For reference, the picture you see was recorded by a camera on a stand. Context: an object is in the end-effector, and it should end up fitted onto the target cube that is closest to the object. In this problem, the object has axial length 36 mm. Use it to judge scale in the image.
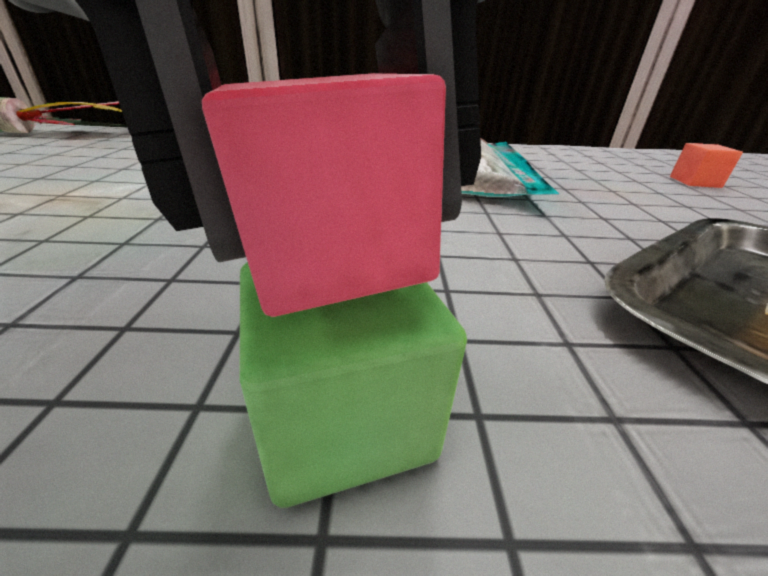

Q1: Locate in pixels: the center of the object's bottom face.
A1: (339, 260)

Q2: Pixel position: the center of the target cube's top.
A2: (341, 290)

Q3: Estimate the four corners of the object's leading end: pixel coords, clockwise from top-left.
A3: (259, 243), (386, 221), (442, 281), (264, 322)

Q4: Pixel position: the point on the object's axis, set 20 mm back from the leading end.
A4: (327, 173)

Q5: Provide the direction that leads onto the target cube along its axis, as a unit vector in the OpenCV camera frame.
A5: [-0.04, 0.83, 0.55]

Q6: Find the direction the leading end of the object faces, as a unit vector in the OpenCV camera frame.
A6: [0.06, 0.84, 0.54]

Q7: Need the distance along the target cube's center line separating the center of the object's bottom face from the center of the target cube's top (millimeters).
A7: 10.1

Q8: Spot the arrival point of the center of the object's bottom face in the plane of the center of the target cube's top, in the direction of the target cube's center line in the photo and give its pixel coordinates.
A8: (340, 296)

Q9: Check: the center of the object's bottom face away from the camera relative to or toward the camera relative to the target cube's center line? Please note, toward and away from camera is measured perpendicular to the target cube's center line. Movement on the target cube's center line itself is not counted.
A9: Toward

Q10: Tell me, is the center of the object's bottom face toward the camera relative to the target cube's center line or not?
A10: Yes

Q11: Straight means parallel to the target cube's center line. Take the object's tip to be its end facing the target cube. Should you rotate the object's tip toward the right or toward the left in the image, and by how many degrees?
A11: Toward the left, 6°

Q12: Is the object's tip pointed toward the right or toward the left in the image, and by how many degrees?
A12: Toward the right, 6°

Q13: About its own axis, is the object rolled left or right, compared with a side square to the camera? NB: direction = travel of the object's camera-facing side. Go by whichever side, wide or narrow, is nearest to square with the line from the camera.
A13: Right

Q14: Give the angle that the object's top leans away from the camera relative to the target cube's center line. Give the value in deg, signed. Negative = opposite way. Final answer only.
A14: 2

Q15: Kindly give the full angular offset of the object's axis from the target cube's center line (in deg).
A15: 6
